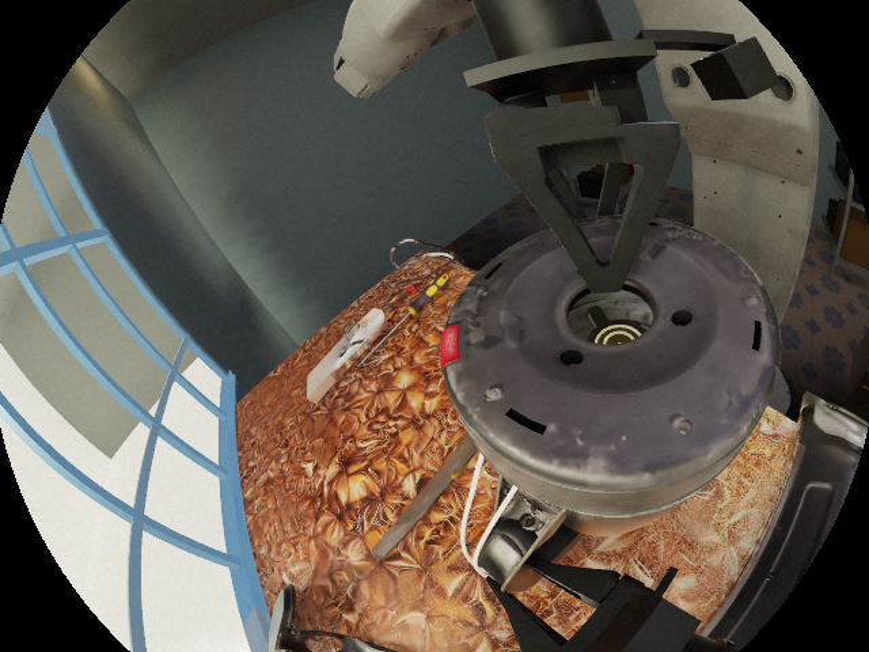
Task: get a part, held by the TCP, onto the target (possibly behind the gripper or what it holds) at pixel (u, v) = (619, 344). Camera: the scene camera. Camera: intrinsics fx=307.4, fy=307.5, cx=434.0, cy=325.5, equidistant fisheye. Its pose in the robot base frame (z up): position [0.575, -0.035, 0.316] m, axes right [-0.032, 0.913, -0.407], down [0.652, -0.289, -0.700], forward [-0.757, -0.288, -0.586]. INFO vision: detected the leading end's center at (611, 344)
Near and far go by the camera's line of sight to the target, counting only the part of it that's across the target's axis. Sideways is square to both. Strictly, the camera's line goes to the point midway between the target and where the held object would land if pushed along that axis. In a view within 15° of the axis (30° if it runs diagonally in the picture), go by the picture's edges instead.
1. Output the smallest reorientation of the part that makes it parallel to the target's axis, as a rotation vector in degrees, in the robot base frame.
[0, 0, 0]
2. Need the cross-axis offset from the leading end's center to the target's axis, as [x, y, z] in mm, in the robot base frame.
[-0.7, 4.8, 0.0]
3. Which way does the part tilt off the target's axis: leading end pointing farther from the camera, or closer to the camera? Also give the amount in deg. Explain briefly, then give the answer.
Leading end at (611, 344)
30 mm back along its center line: (608, 294)
If it were straight, that would be at (609, 294)
The difference has a component of 0.3 px farther from the camera
At about 1.61 px/mm, that's 0.3 / 1.61 = 0.2 mm
Its top leans asin(0.2 / 30) = 0° that way
So: 0°
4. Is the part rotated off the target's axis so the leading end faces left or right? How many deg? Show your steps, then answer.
Leading end at (611, 344)
30 mm back along its center line: (608, 294)
If it were straight, that would be at (609, 294)
The difference has a component of 0.4 px left
At about 2.37 px/mm, that's 0.4 / 2.37 = 0.2 mm
Its top leans asin(0.2 / 30) = 0° that way
So: 0°
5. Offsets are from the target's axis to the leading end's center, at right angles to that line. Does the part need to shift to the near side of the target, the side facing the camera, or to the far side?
far
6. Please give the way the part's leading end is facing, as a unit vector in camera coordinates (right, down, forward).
[0.41, 0.70, 0.58]
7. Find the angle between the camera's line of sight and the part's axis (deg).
42
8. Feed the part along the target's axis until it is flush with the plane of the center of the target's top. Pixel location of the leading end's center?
(611, 348)
